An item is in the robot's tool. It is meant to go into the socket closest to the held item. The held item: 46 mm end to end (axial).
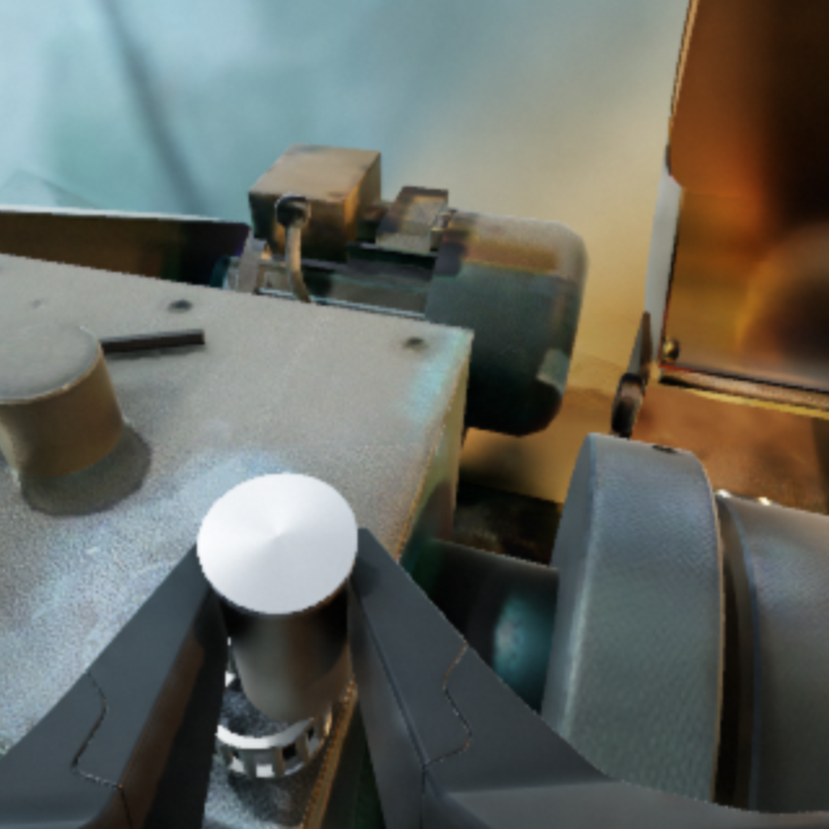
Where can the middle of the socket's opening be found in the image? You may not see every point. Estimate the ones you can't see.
[260, 682]
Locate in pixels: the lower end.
[294, 666]
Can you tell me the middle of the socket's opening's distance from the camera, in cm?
14.5 cm
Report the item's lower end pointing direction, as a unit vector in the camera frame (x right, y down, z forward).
[0.02, 0.66, 0.75]
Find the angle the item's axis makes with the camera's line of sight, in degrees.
22°
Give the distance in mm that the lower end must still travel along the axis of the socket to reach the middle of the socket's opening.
2.0 mm
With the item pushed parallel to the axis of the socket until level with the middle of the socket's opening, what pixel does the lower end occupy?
[295, 672]
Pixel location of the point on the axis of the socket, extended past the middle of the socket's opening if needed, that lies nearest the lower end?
[259, 676]
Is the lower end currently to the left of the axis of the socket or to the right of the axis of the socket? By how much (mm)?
Right, 6.6 mm
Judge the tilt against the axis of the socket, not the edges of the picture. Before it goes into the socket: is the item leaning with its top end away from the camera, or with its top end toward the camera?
toward
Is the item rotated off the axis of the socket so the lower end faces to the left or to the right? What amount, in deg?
0°
